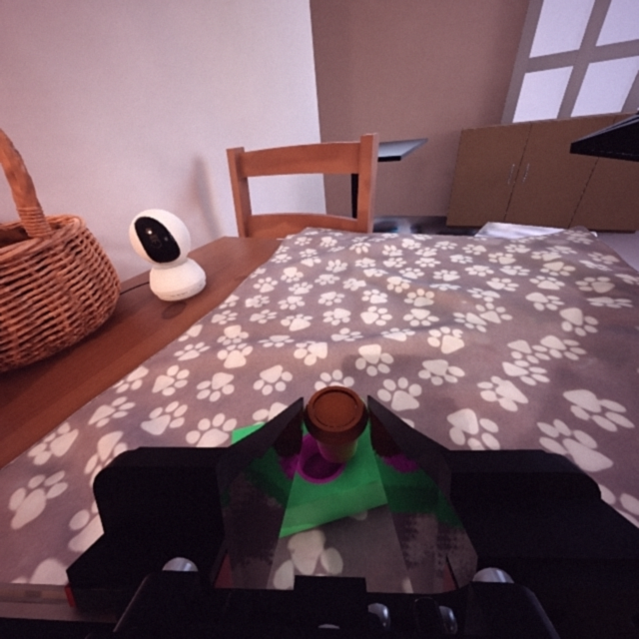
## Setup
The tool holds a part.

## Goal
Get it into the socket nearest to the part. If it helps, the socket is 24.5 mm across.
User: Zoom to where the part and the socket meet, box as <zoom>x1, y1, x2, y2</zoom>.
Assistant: <zoom>290, 360, 430, 500</zoom>
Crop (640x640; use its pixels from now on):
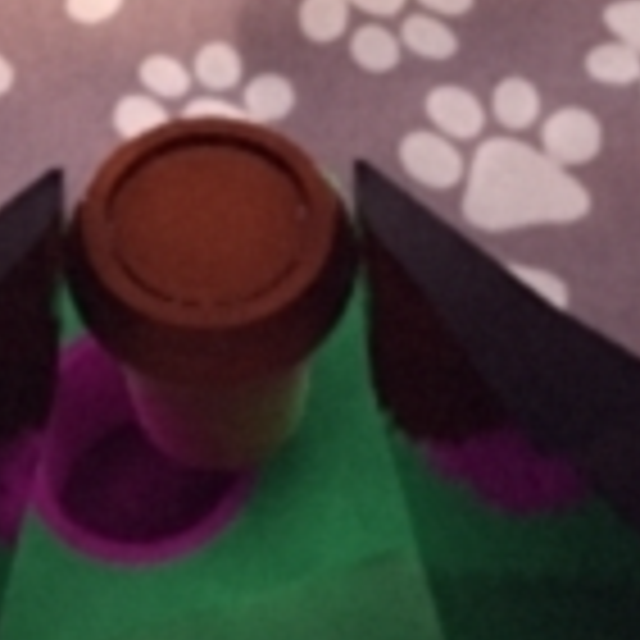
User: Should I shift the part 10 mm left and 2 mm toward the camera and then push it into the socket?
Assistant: Yes. It's already straight, so go ahead.
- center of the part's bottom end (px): (219, 392)
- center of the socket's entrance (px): (139, 431)
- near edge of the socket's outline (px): (152, 542)
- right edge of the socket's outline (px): (243, 414)
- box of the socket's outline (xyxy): [35, 333, 244, 543]
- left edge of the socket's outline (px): (34, 448)
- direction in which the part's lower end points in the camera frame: [0.08, 0.83, 0.55]
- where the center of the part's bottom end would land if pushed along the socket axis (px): (220, 402)
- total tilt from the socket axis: 2 deg
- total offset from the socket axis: 10 mm
